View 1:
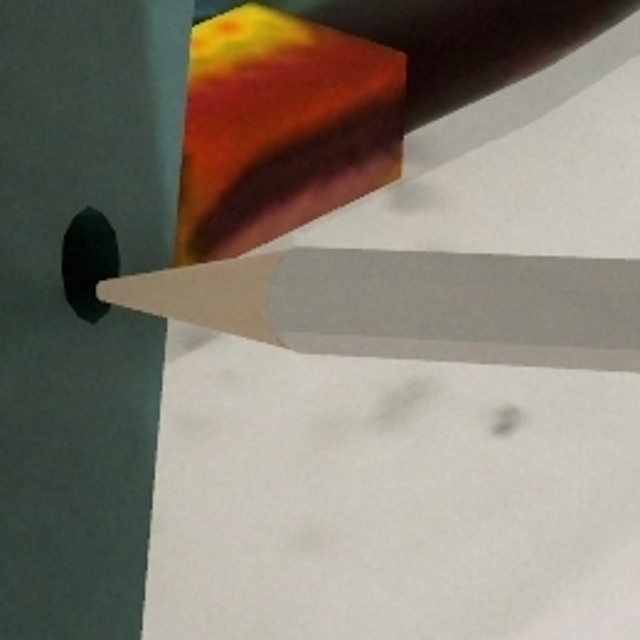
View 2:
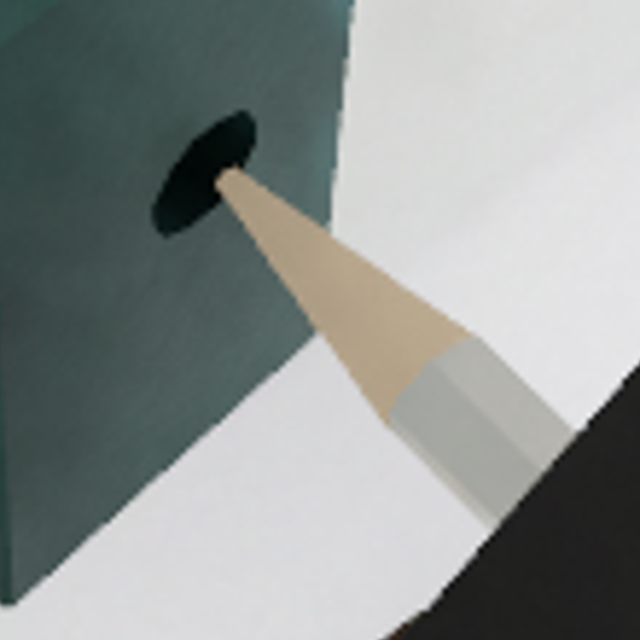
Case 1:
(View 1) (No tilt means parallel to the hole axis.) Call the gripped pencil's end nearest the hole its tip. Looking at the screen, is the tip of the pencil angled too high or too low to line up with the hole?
Too high
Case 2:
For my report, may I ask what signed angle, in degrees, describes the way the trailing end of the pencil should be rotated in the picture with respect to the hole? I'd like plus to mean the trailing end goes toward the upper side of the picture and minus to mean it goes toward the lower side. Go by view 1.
+2°
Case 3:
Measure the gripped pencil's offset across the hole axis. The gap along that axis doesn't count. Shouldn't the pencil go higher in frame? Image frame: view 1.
Yes
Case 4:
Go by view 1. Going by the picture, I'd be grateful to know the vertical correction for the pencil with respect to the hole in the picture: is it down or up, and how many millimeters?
Up, 1.5 mm
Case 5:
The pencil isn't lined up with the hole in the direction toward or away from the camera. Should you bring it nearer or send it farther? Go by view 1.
Nearer
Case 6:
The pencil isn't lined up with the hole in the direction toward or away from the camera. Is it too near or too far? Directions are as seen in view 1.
Too far
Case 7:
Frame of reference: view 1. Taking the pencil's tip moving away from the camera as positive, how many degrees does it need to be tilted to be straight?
-7°
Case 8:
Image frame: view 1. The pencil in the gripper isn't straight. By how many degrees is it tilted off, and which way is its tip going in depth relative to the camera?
7°, tip away from the camera
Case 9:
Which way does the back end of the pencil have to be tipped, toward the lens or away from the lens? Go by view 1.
Away from the lens
